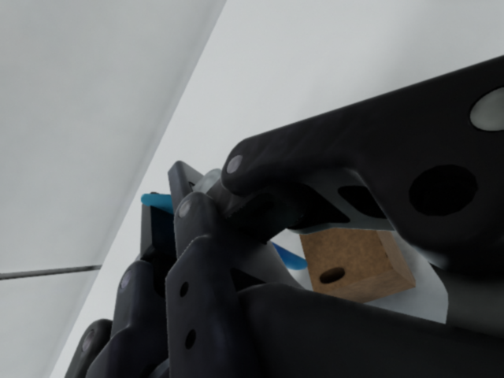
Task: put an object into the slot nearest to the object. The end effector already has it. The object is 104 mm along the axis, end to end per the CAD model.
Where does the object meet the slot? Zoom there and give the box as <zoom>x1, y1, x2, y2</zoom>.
<zoom>270, 230, 370, 330</zoom>
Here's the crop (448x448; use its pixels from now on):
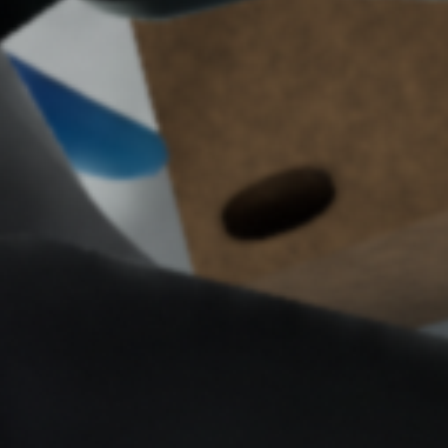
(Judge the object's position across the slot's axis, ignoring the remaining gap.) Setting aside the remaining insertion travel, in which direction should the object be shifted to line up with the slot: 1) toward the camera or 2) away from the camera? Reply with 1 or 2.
1
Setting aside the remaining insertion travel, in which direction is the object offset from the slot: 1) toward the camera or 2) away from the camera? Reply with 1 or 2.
2
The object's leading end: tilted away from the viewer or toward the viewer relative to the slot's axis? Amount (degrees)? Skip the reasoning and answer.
0°
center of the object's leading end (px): (151, 168)
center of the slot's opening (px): (277, 204)
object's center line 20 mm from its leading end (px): (64, 125)
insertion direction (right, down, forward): [0.63, 0.43, 0.65]
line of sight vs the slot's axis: 28°
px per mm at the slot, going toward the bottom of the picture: 7.8
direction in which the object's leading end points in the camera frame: [0.64, 0.43, 0.64]
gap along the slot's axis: 11.1 mm
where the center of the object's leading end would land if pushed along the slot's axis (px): (193, 189)
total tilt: 0°
